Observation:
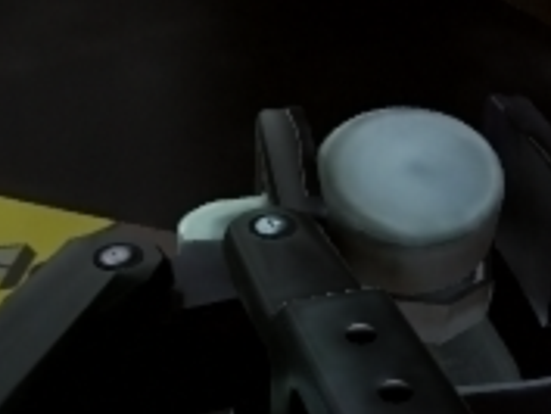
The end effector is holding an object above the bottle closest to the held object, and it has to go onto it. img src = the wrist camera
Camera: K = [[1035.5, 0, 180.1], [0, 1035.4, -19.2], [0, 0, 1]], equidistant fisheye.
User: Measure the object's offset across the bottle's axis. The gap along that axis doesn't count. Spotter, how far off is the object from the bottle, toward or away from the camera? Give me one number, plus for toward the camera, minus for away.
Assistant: -3 mm

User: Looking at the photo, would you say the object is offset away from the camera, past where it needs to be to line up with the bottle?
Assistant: Yes

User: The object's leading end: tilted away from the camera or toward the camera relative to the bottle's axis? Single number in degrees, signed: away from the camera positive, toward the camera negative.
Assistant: 12

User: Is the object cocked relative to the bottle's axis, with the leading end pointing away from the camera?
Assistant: Yes

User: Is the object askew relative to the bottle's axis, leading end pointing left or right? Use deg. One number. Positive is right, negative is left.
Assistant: 0

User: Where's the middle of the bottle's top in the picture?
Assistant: [421, 254]

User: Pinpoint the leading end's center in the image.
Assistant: [402, 220]

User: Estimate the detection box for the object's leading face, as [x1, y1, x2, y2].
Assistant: [310, 153, 493, 294]

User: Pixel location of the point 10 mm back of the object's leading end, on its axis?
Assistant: [408, 178]

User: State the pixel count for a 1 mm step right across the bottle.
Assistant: 6.3

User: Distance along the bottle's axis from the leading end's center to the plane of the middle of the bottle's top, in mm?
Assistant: 4 mm

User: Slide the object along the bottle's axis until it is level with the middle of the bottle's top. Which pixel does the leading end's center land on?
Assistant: [399, 237]

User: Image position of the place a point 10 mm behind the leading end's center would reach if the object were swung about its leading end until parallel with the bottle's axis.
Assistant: [410, 169]
